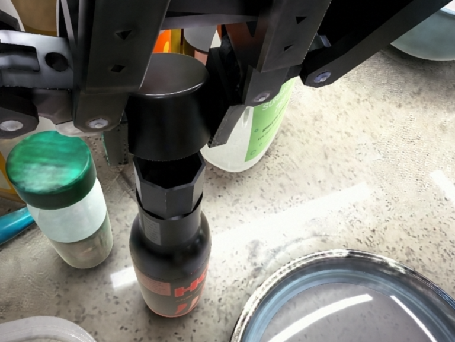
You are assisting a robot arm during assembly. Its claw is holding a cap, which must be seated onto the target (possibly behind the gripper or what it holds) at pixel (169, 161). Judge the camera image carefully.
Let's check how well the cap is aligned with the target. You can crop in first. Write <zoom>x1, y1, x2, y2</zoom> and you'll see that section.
<zoom>90, 80, 290, 280</zoom>
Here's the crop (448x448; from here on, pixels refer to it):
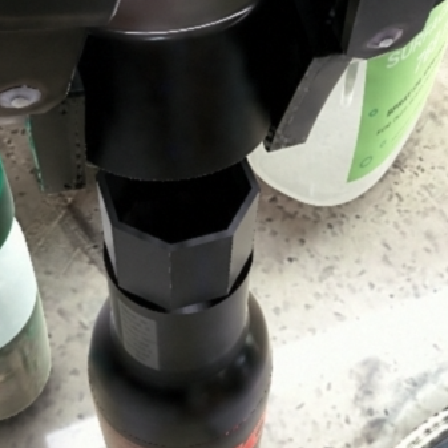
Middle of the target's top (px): (178, 182)
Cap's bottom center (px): (172, 118)
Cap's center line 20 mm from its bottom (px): (163, 12)
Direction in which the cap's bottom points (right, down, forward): [-0.04, 0.75, 0.66]
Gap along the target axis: 11.1 mm
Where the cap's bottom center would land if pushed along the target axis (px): (173, 158)

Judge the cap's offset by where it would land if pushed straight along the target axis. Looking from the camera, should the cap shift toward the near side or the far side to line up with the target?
Near side

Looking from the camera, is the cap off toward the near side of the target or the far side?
Far side

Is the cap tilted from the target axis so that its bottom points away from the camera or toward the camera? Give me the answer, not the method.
Toward

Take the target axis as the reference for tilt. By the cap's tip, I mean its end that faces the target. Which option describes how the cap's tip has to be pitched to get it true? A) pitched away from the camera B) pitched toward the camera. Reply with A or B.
A

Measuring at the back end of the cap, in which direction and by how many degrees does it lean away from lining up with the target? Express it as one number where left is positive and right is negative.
+3.6°
